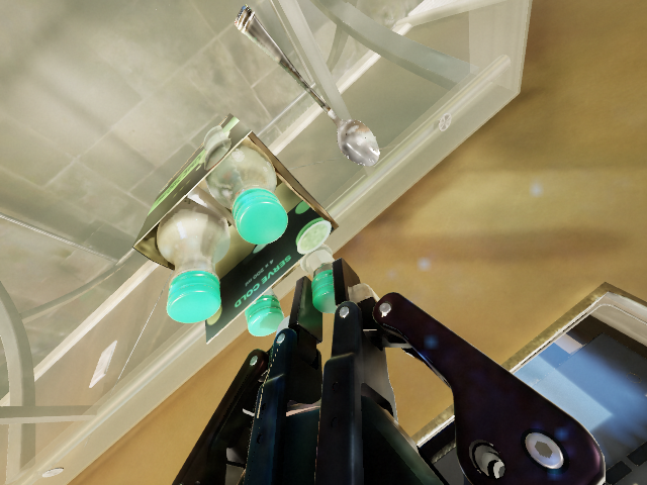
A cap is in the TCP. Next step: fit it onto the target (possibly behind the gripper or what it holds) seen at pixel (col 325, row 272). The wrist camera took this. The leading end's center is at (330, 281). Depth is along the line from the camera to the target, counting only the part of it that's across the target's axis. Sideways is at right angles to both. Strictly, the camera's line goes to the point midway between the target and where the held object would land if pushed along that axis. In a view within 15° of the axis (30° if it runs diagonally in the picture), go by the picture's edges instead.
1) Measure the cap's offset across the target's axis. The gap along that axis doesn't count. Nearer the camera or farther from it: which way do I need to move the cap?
Nearer the camera.
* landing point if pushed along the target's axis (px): (325, 275)
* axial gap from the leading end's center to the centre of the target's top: 6.9 mm
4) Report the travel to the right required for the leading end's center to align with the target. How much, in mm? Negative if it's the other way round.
+1.0
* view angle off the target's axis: 50°
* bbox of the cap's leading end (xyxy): [311, 269, 348, 293]
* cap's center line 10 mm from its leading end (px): (331, 294)
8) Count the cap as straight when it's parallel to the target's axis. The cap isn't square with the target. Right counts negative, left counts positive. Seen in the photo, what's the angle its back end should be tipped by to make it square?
-21°
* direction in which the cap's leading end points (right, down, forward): [-0.07, -0.64, 0.76]
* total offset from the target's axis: 2.6 mm
